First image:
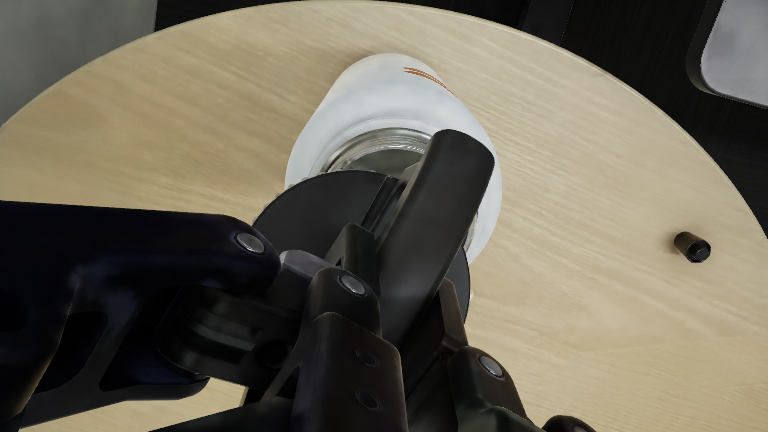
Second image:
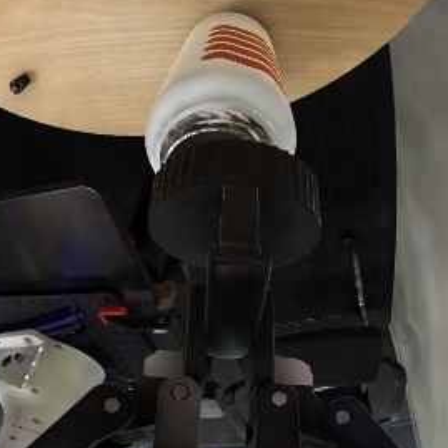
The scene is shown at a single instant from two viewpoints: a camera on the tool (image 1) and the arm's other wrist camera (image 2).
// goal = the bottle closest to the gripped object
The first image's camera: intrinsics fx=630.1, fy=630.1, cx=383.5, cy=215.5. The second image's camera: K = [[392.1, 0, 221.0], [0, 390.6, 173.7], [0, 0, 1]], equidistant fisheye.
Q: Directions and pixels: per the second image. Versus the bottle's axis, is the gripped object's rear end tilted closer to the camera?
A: no
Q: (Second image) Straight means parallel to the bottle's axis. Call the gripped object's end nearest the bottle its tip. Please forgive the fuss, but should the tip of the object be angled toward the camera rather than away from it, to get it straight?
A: No
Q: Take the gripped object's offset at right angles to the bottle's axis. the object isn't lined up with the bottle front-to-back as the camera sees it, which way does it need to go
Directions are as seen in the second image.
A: back, away from the camera
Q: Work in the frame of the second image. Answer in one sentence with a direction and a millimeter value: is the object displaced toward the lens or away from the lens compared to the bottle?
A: It is displaced 14 mm toward the lens.
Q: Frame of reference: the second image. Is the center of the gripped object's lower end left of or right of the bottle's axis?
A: right
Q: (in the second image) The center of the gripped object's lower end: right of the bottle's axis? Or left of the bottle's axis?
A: right
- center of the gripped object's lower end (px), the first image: [347, 279]
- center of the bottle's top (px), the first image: [394, 223]
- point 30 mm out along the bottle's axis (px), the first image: [396, 253]
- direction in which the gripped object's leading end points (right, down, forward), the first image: [-0.16, -0.05, 0.99]
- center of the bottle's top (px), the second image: [216, 178]
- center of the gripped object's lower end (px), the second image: [235, 194]
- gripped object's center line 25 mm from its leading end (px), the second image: [233, 246]
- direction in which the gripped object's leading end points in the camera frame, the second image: [0.06, -0.78, 0.63]
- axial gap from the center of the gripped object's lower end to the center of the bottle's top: 32 mm
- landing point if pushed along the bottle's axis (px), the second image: [236, 155]
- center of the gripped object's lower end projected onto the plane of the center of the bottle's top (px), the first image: [352, 243]
